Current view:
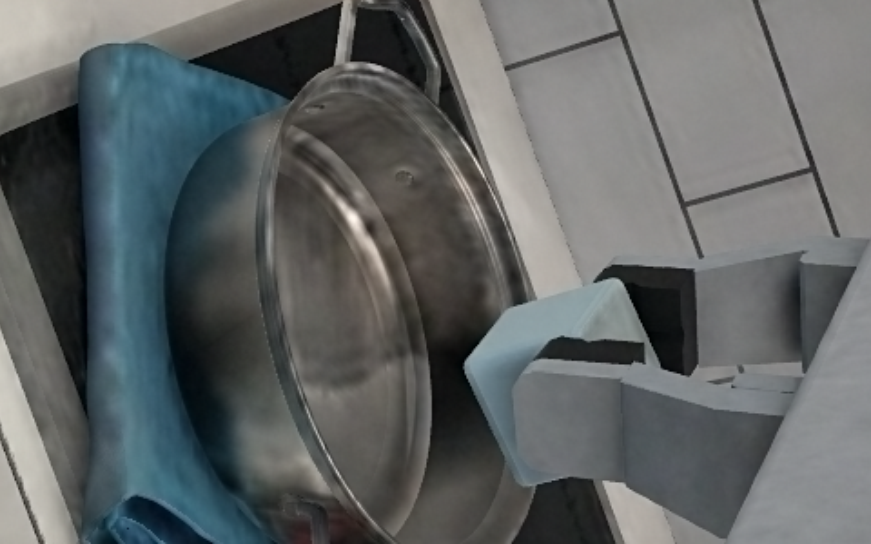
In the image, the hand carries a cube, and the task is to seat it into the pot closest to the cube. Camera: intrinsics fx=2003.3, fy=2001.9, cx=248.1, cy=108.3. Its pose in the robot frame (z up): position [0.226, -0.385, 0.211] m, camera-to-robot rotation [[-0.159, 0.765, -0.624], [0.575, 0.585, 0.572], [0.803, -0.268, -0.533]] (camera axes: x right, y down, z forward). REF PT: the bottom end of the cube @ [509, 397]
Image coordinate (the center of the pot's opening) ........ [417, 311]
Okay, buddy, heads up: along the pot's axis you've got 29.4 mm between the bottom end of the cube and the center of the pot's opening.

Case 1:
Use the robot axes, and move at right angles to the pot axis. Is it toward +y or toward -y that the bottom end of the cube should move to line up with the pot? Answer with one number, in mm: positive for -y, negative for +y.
-10.6
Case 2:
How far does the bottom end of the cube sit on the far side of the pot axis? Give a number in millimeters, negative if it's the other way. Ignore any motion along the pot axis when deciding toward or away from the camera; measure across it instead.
-28.3
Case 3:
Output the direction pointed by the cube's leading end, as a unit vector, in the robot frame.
[0.03, 0.03, -1.00]
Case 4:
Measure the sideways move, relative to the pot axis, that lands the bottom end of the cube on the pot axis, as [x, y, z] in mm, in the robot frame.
[-32.4, 10.6, 0.0]
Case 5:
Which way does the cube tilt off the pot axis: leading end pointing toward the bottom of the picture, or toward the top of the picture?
down
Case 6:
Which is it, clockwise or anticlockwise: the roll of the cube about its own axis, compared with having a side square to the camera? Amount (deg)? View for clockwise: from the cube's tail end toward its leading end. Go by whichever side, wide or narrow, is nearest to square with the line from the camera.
anticlockwise, 20 deg
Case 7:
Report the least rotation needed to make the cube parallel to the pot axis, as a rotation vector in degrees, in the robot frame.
[-1, 2, 0]
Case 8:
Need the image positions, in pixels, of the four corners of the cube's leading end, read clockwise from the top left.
[503, 307], [559, 427], [516, 492], [456, 365]
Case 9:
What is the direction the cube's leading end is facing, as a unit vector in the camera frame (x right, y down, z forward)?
[-0.79, 0.30, 0.53]
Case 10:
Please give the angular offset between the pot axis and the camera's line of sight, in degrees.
61 deg
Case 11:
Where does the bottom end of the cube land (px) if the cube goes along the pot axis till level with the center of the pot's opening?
[367, 428]
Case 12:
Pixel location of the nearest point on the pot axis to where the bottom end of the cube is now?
[551, 277]
